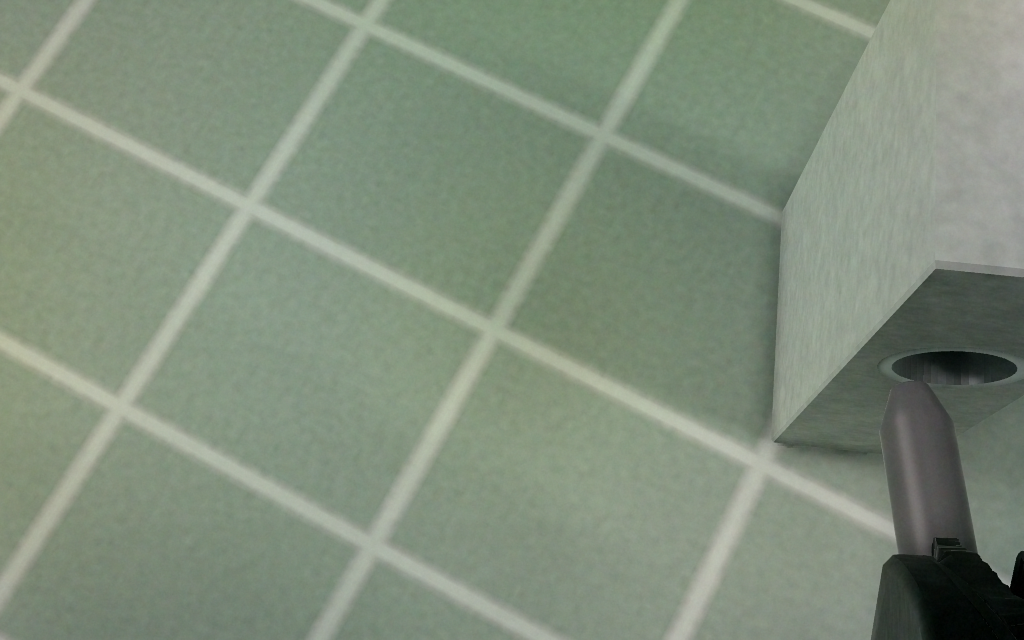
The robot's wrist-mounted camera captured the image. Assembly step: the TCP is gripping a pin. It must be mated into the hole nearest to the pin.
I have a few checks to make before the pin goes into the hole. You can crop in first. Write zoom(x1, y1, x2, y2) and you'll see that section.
zoom(664, 240, 1024, 600)
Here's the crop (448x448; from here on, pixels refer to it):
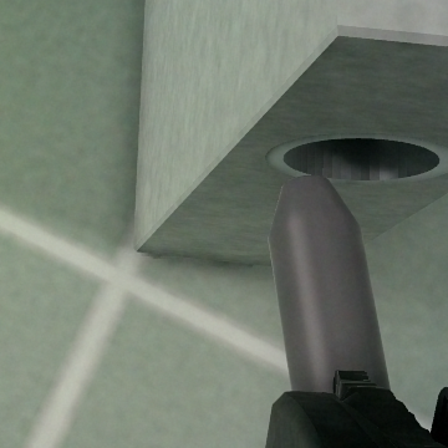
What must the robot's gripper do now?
Swing the pin's tail end 9° left and 5° away from the camera, pivoting on its leading end. Move the pin 4.8 mm right and 5.0 mm away from the camera. Then guide it straight in.
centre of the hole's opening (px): (360, 160)
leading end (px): (305, 182)
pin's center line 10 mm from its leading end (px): (323, 287)
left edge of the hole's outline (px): (283, 158)
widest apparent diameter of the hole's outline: 157 px
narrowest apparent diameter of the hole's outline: 42 px
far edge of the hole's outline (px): (358, 180)
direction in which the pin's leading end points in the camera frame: [-0.01, -0.90, 0.43]
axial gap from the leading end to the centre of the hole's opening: 3.7 mm
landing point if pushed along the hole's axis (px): (305, 143)
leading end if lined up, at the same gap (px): (360, 198)
